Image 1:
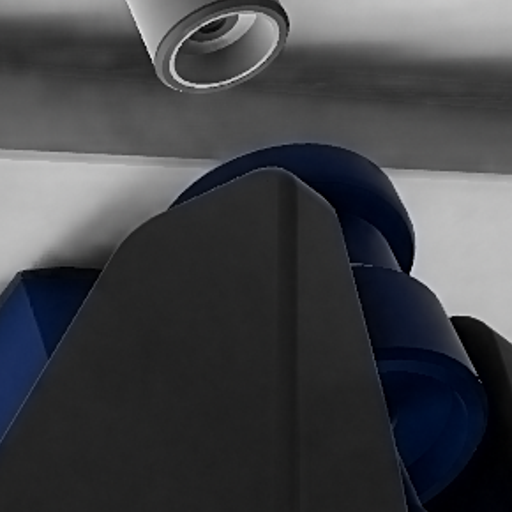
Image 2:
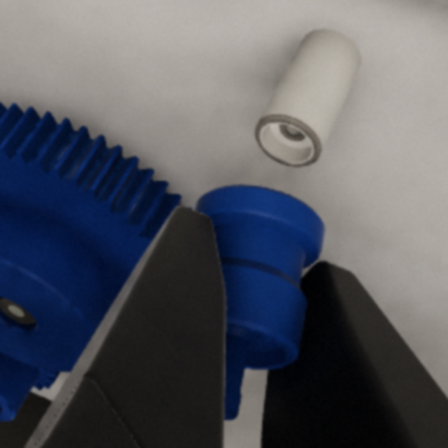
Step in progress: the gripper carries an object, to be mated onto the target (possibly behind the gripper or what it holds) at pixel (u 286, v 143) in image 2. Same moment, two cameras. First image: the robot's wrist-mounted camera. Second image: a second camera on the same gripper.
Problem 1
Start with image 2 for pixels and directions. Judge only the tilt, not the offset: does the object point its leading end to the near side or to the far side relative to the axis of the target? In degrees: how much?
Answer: 8 deg to the near side
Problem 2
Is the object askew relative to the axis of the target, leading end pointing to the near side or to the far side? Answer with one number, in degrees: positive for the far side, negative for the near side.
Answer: -8
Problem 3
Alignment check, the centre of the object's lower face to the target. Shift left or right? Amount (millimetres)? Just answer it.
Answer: 1.0 mm left
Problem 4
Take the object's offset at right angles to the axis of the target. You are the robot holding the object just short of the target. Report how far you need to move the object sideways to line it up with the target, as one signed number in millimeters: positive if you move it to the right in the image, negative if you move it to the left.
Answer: -1.0 mm
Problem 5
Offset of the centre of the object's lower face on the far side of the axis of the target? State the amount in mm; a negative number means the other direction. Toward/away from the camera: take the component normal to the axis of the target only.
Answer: -1.7
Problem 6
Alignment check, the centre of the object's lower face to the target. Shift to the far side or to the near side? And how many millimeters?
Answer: 1.7 mm to the far side
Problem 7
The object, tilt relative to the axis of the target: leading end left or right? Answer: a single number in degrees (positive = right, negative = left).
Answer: -13
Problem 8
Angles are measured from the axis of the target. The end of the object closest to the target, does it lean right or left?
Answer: It leans left.
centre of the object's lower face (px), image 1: (271, 239)
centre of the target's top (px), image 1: (224, 50)
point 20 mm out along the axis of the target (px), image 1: (357, 337)
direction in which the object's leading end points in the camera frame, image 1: [-0.21, -0.59, 0.78]
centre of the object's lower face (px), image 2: (260, 216)
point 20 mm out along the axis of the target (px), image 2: (223, 272)
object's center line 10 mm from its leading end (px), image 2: (242, 300)
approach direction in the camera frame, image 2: [0.38, -0.68, 0.63]
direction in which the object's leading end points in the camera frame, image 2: [0.20, -0.83, 0.52]
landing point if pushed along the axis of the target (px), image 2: (298, 138)
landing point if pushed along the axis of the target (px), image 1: (194, 66)
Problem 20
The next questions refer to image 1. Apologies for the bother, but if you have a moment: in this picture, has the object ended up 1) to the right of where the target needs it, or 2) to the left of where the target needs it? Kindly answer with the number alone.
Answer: 2
